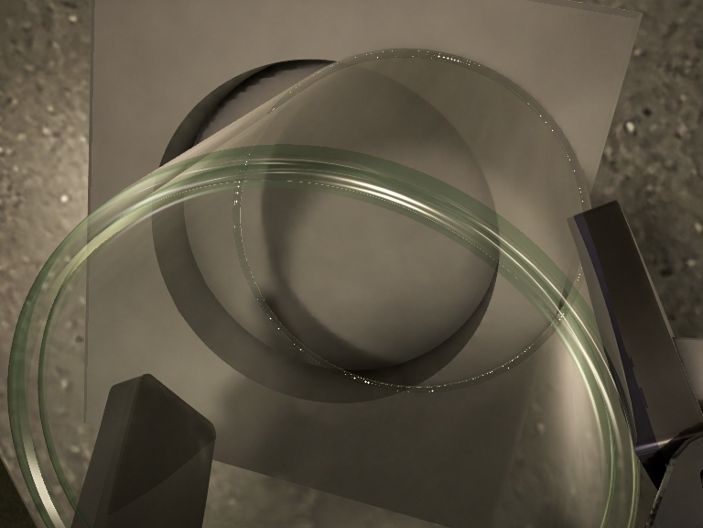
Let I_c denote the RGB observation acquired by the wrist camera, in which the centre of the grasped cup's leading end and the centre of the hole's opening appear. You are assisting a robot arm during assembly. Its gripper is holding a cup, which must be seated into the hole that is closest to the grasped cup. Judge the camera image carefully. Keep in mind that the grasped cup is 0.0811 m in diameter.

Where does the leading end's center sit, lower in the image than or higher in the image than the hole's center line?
Higher
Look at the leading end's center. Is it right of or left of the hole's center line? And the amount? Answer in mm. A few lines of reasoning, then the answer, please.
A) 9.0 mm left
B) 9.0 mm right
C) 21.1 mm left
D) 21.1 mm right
Leading end at (404, 233), hole at (316, 245)
Gap along the axis ≈ 0.7 mm
Pushed straight in, it lands at (405, 232)
Its miss has a component of 89.0 px right
Scale that way ≈ 4.21 px/mm
Offset = 89.0 / 4.21 = 21.1 mm
=> D
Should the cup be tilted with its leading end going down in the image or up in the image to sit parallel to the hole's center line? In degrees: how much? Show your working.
Leading end at (404, 233)
50 mm back along its center line: (361, 328)
If it were straight, that would be at (355, 323)
The difference has a component of 4.1 px down in the image
At about 5.51 px/mm, that's 4.1 / 5.51 = 0.7 mm
Its rear end leans asin(0.7 / 50) = 1° that way, so its leading end points up in the image
=> 1 degree down
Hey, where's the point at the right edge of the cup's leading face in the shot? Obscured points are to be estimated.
(590, 245)
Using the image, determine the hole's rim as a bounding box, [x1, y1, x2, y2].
[151, 60, 499, 403]
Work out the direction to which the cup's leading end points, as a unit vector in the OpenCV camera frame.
[0.21, -0.35, 0.91]
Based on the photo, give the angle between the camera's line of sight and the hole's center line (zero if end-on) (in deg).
24
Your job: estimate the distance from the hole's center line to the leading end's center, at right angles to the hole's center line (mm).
21.6
